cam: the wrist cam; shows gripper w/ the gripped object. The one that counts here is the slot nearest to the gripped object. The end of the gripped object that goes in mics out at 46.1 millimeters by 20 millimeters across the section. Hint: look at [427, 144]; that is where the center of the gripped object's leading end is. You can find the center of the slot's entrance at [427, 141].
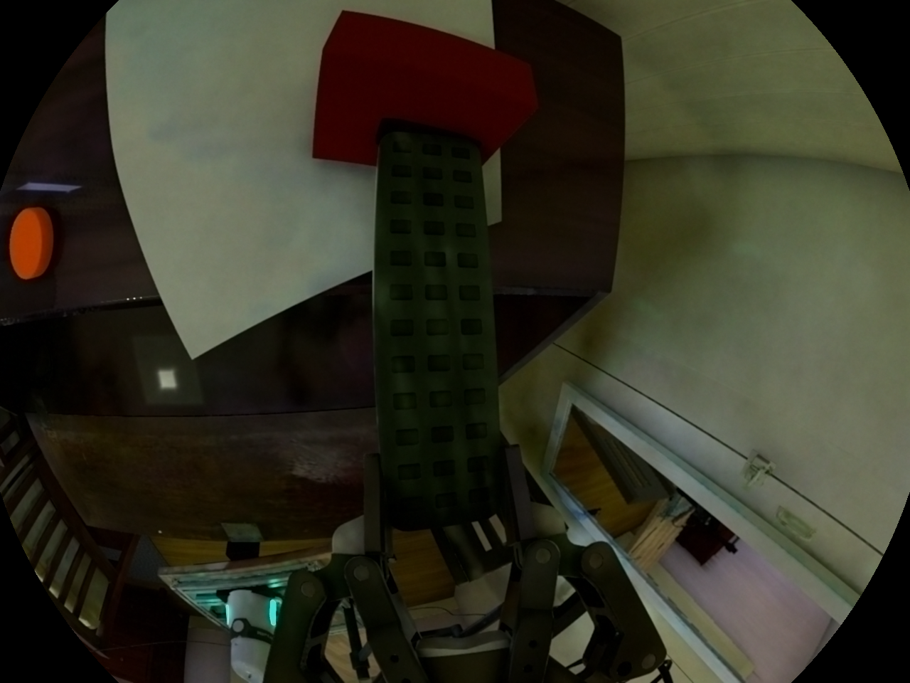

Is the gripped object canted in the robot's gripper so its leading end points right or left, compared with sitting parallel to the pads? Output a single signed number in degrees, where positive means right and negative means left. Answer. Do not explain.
1
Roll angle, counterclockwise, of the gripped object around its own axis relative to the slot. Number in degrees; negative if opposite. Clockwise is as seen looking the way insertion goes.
7
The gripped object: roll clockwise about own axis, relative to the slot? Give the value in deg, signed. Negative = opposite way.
-7
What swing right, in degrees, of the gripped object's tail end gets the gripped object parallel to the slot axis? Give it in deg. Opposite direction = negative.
-4
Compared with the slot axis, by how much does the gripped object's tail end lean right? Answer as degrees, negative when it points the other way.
4
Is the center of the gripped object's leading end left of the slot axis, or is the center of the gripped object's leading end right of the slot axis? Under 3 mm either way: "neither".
neither
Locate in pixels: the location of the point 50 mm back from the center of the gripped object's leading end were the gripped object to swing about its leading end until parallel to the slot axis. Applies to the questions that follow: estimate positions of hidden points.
[422, 238]
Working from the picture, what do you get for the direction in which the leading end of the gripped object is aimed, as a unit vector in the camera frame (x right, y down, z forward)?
[-0.04, -1.00, 0.08]
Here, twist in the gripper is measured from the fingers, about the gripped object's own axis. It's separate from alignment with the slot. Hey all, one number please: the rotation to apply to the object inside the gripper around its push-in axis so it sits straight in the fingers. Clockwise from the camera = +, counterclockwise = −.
-11°
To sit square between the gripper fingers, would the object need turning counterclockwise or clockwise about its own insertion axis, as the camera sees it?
Counterclockwise
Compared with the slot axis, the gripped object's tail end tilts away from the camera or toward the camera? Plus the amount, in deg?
0°
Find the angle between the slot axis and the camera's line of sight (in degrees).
50°
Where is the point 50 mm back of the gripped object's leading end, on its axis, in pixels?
[429, 238]
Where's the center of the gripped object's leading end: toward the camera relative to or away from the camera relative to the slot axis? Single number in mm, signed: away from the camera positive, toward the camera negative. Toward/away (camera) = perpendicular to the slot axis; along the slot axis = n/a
0
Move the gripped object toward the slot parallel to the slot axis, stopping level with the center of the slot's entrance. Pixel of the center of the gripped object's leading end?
[428, 141]
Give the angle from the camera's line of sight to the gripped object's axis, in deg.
51°
